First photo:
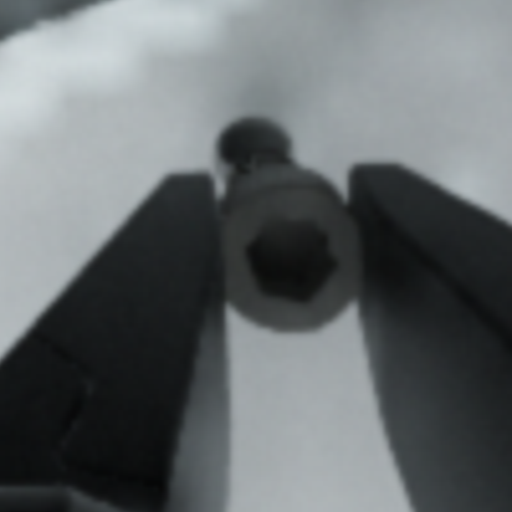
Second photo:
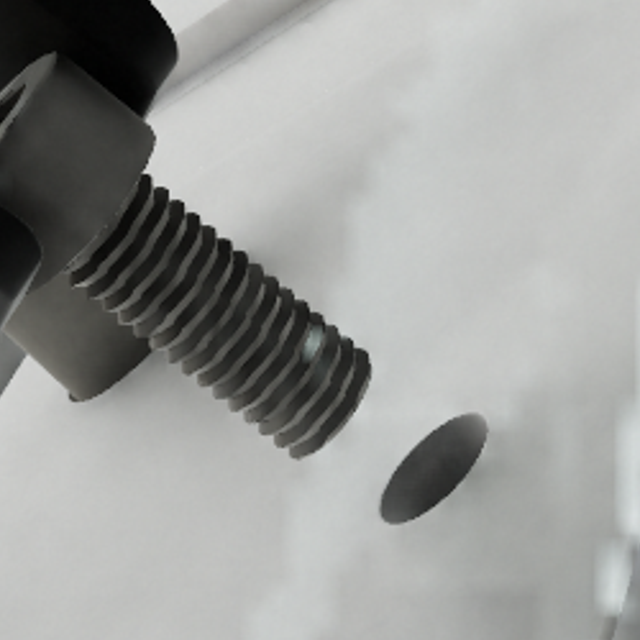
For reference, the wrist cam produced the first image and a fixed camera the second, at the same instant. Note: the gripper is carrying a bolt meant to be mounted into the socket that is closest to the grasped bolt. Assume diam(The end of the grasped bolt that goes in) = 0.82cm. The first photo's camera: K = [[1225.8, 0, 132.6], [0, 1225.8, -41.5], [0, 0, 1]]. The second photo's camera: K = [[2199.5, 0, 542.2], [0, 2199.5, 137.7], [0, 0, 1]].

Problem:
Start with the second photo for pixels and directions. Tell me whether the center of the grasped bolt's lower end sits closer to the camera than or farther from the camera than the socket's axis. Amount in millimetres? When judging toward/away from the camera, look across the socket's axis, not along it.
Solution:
Farther, 1 mm

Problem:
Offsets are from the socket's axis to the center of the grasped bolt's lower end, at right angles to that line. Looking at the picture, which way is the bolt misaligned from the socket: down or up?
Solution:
Down

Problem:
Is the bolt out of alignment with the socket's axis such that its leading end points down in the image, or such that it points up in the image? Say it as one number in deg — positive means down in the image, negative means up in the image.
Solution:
-5

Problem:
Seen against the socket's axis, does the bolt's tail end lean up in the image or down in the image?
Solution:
Down

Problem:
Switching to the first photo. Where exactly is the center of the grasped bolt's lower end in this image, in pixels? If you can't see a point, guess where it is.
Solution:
(263, 185)

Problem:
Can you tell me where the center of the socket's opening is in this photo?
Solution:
(254, 156)

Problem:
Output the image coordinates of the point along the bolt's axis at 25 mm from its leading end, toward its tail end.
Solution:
(286, 248)

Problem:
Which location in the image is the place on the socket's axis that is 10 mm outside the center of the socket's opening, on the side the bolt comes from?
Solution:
(253, 170)

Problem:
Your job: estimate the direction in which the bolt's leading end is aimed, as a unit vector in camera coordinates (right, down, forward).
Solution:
[0.03, -0.03, 1.00]

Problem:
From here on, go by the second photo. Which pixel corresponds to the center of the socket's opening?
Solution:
(432, 466)

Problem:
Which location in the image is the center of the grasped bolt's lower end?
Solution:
(333, 408)

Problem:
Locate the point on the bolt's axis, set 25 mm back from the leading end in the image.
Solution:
(27, 164)

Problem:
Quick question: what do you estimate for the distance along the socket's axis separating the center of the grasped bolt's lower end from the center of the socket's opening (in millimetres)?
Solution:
7 mm

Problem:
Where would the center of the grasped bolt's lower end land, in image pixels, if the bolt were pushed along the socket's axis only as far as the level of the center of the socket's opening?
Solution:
(407, 479)

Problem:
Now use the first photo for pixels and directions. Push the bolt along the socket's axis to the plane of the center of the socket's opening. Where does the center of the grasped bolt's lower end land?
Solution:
(263, 174)

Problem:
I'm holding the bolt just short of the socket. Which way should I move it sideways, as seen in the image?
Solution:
Left.

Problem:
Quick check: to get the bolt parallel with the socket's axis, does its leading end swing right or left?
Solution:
Right
